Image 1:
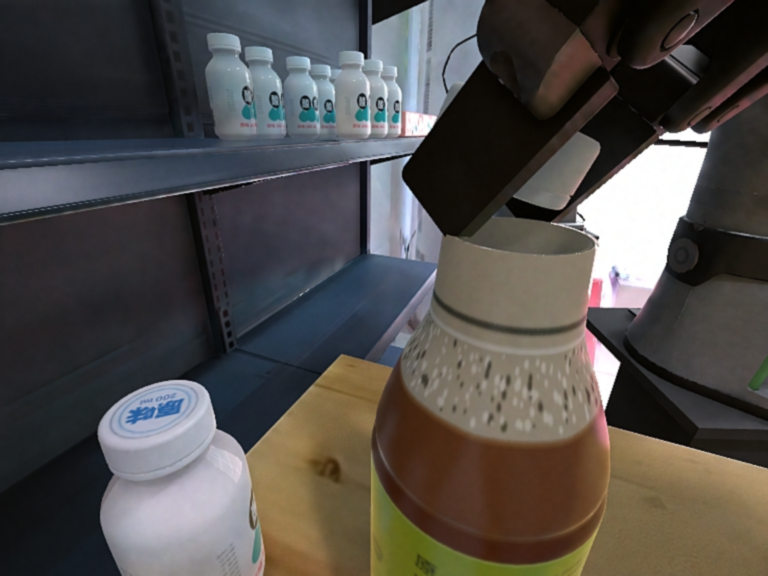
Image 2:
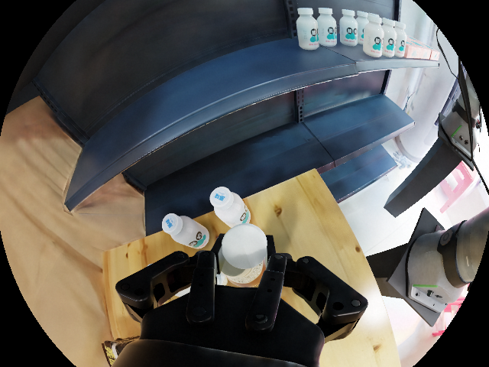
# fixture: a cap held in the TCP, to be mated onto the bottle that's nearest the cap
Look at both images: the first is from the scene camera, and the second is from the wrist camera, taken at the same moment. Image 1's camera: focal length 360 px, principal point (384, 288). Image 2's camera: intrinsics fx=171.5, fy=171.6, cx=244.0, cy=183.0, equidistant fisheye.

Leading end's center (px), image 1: (493, 174)
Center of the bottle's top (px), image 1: (516, 233)
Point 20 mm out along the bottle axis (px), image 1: (533, 134)
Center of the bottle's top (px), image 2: (232, 261)
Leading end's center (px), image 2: (245, 244)
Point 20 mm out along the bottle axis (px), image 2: (225, 259)
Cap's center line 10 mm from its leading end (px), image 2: (244, 246)
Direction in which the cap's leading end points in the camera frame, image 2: [0.11, 0.17, 0.98]
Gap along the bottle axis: 10 mm
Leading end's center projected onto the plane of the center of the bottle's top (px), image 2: (248, 245)
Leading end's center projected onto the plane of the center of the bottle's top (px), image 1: (488, 212)
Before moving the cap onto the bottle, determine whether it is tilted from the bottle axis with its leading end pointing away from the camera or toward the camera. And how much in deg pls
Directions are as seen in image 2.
Away, 15°
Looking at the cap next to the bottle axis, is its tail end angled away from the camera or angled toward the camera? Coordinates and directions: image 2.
Toward
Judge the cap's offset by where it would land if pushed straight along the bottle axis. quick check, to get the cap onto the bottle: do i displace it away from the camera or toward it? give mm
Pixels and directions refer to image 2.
away from the camera, 9 mm
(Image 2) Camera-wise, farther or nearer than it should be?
Nearer
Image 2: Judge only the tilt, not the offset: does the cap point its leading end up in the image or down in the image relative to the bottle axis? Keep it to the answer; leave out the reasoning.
Up
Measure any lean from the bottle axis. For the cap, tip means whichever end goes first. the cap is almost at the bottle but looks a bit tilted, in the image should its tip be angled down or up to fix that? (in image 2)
its tip should be angled down.
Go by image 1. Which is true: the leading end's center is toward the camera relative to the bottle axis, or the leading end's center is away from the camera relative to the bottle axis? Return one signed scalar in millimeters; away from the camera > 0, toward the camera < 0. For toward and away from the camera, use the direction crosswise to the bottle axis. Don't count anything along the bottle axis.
20
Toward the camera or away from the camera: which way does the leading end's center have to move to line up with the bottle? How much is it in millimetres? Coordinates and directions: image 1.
Toward, 20 mm
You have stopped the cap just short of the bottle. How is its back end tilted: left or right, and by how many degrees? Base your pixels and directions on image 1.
Right, 21°
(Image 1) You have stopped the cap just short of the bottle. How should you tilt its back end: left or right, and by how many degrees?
Left, 21°
